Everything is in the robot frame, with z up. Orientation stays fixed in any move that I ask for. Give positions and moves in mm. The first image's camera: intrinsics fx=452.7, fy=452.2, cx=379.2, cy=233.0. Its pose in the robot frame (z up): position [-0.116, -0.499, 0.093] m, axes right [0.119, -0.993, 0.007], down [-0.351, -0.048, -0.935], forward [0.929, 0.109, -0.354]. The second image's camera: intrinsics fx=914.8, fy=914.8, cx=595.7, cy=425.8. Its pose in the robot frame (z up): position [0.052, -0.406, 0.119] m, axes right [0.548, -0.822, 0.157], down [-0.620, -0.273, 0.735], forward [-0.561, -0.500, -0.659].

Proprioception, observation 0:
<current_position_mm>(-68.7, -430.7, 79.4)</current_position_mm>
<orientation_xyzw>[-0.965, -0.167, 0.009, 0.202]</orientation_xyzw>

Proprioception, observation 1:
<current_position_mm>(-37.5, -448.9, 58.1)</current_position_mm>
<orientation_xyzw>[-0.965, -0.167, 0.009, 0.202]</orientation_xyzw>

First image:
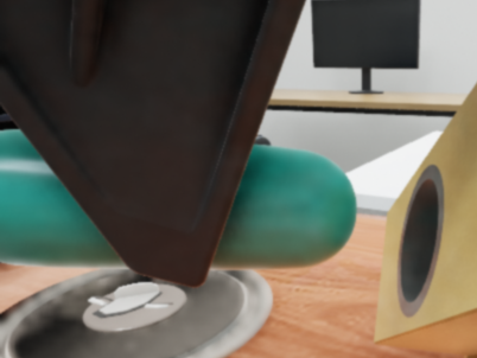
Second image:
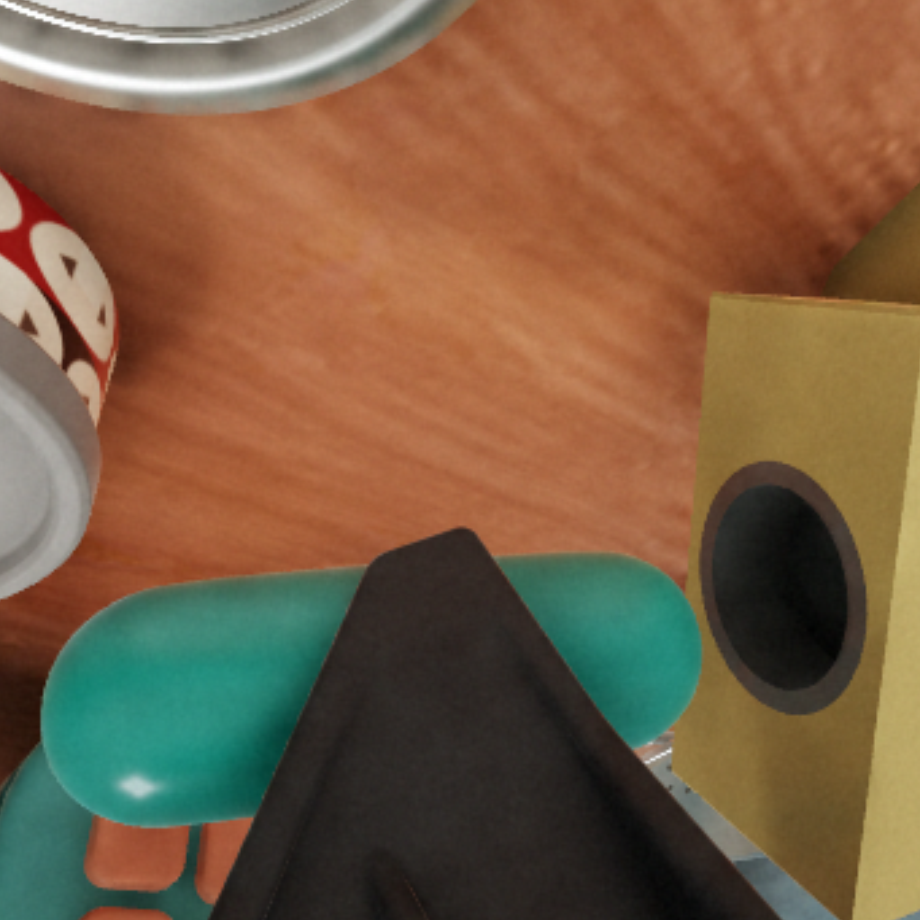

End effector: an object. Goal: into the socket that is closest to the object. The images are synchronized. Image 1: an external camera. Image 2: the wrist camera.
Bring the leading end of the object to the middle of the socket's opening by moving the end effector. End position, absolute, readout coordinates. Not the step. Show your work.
Now at (-37.5, -448.9, 58.1)
Move by (5.1, -13.3, -7.9)
x: -37.5 + 5.1 = -32.4
y: -448.9 - 13.3 = -462.2
z: 58.1 - 7.9 = 50.2
So: (-32.4, -462.2, 50.2)

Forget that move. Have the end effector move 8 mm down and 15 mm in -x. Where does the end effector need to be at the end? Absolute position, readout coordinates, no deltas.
(-52.5, -448.9, 50.1)

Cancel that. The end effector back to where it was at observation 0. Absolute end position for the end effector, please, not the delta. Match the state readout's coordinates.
(-68.7, -430.7, 79.4)
